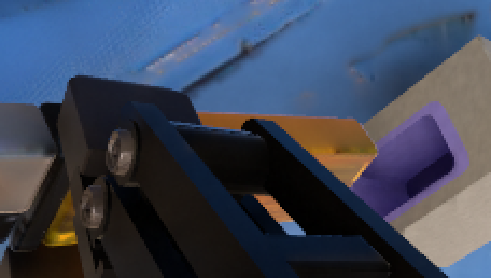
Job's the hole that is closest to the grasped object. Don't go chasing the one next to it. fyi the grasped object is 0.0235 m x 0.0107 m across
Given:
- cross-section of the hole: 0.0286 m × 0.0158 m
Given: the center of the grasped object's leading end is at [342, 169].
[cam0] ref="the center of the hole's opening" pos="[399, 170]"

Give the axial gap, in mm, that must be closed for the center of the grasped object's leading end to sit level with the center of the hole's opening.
19.3 mm

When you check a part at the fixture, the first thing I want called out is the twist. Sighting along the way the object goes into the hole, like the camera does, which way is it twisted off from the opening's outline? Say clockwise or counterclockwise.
counterclockwise

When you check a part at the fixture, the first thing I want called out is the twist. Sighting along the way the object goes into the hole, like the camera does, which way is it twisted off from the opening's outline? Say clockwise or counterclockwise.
counterclockwise

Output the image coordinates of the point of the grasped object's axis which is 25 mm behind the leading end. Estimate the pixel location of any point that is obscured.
[255, 172]

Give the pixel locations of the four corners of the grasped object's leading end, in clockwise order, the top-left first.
[358, 116], [383, 151], [326, 220], [305, 185]

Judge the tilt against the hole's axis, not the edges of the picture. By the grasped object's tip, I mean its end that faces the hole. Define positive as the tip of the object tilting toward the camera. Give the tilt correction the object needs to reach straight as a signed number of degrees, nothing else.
-4

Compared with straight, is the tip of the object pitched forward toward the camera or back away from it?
The tip is pitched forward toward the camera.

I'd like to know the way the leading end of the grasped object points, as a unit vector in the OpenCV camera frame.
[0.66, 0.00, 0.75]

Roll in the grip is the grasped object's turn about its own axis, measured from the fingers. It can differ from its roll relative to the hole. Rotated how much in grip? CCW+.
-7°

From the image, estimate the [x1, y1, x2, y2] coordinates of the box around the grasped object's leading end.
[305, 116, 383, 220]

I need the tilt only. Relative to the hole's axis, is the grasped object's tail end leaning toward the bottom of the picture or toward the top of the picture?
down

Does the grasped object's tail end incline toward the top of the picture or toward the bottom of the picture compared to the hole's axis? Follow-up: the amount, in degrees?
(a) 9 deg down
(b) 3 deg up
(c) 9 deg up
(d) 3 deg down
a

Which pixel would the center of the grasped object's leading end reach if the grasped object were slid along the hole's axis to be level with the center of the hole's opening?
[391, 178]
